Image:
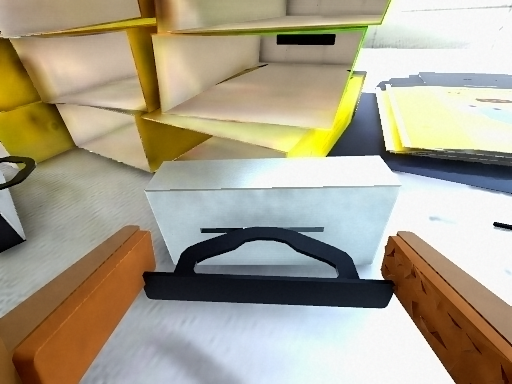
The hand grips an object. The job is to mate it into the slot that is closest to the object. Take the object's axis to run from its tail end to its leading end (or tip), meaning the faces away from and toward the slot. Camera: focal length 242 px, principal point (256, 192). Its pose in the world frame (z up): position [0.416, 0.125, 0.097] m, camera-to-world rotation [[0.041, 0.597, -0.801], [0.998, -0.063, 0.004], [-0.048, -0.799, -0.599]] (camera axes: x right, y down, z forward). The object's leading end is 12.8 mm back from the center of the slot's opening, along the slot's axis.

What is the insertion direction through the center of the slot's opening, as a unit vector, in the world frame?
[-1.00, 0.08, 0.00]

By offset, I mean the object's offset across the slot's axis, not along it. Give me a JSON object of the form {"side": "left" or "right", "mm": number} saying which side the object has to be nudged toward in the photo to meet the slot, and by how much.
{"side": "left", "mm": 1.8}

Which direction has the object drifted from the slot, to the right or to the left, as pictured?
It has drifted to the right.

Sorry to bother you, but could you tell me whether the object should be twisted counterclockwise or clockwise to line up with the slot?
Counterclockwise

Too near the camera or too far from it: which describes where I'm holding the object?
Too near the camera.

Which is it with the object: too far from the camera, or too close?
Too close to the camera, 14.1 mm.

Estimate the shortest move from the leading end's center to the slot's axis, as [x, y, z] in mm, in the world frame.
[-0.2, -2.3, -14.0]
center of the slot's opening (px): (261, 230)
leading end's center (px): (266, 228)
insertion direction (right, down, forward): [0.03, -0.60, 0.80]
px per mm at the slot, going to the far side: 1.7
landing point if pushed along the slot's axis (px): (266, 204)
